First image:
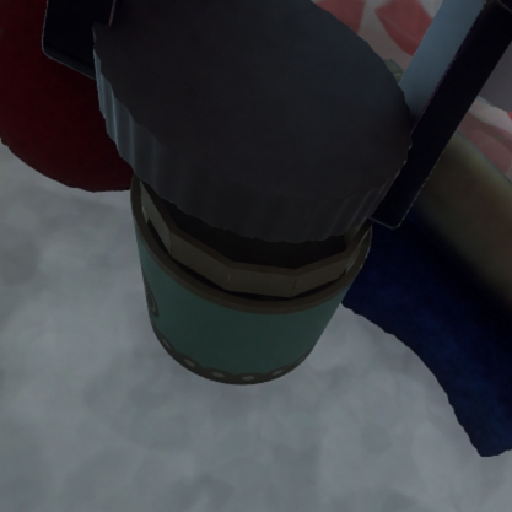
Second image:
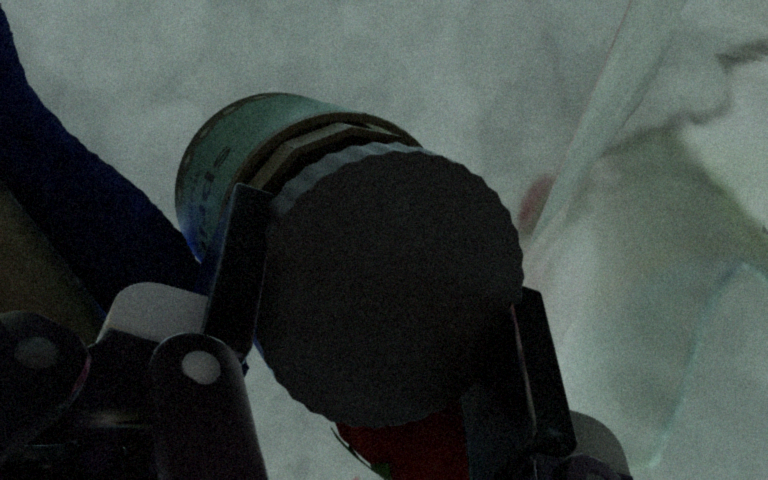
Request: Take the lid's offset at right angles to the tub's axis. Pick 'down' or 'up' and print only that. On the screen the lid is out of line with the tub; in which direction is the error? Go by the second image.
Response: down
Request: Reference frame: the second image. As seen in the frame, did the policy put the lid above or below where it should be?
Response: Below
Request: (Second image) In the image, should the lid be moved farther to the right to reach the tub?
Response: No
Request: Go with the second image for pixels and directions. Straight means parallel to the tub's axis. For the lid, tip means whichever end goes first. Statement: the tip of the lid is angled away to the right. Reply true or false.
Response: true
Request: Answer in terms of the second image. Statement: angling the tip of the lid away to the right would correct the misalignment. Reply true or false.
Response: false
